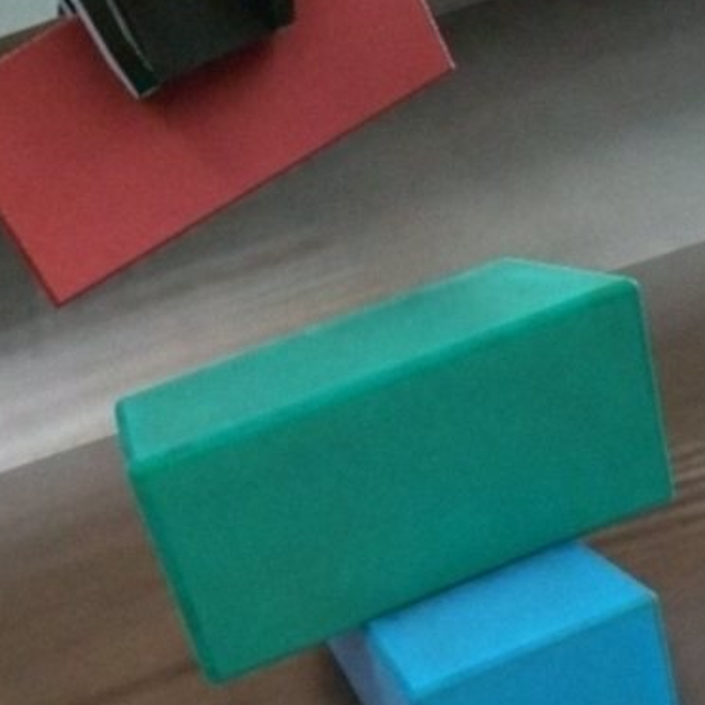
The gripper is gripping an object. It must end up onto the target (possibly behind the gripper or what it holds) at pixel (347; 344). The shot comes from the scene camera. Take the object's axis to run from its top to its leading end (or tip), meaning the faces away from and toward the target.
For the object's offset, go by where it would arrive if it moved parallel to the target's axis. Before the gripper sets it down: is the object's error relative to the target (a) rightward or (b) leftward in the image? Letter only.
b
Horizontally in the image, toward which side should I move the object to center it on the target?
The right.
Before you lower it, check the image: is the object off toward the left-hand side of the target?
Yes
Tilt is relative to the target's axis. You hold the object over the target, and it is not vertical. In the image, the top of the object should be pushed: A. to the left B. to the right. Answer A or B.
B
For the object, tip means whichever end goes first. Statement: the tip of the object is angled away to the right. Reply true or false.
true
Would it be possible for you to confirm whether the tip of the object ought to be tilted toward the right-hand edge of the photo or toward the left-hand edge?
It ought to be tilted toward the left-hand edge.
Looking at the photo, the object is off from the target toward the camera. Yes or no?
No
